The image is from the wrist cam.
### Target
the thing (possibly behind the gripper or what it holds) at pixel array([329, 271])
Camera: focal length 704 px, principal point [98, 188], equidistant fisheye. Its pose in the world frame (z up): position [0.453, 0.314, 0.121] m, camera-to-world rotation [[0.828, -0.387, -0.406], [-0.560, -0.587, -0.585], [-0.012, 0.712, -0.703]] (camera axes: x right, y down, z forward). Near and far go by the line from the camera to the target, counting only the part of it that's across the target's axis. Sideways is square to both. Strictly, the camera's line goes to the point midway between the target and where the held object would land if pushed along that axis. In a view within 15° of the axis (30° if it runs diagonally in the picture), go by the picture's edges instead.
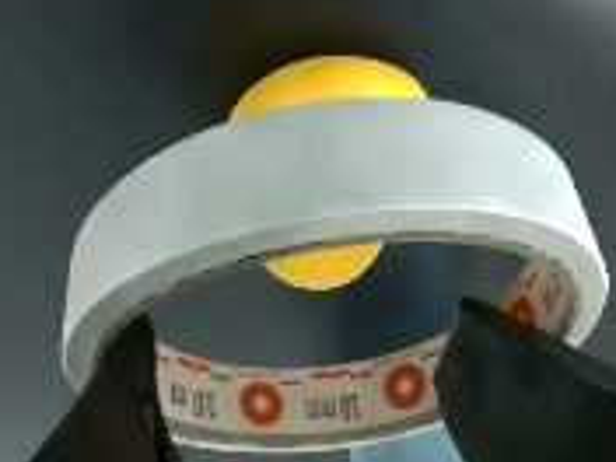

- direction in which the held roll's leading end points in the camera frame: [0.06, -0.78, 0.62]
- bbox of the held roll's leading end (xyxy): [72, 90, 574, 379]
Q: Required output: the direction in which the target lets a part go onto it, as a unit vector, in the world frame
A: [0.00, 0.00, -1.00]
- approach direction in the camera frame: [0.01, -0.71, 0.70]
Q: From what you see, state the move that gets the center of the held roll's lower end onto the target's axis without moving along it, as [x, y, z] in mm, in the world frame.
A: [-0.8, -6.3, 0.0]
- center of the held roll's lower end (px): [328, 278]
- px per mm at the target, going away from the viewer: 3.1
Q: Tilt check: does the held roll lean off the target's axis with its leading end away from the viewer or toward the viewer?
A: toward
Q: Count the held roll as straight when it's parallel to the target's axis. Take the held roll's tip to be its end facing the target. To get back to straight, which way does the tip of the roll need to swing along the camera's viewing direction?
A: Away from the camera
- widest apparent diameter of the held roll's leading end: 506 px
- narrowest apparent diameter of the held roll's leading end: 281 px
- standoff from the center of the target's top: 5.8 mm
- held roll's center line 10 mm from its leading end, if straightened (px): [339, 326]
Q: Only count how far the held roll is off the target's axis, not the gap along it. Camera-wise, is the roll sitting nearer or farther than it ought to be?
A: nearer
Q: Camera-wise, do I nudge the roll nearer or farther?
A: farther
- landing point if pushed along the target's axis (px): [322, 252]
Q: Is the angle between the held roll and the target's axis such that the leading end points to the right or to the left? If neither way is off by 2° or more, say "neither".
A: right
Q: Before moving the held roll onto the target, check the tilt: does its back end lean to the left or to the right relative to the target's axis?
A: left
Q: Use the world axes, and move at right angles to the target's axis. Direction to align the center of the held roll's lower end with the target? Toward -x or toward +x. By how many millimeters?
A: 0.8 mm -x
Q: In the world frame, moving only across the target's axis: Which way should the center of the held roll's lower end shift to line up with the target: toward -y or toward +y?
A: -y
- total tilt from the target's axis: 6.9°
